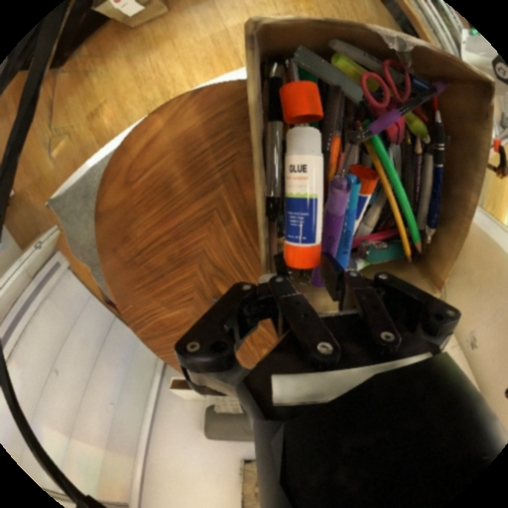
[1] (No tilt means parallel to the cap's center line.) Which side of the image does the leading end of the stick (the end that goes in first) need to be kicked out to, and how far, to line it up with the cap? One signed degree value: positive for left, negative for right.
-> 6°
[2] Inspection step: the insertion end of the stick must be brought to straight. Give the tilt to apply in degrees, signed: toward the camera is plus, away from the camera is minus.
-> 5°
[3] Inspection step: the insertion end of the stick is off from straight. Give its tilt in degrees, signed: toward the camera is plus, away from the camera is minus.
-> -5°
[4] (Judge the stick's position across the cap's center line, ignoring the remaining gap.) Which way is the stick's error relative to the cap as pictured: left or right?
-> Left
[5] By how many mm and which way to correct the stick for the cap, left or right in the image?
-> 1.9 mm right
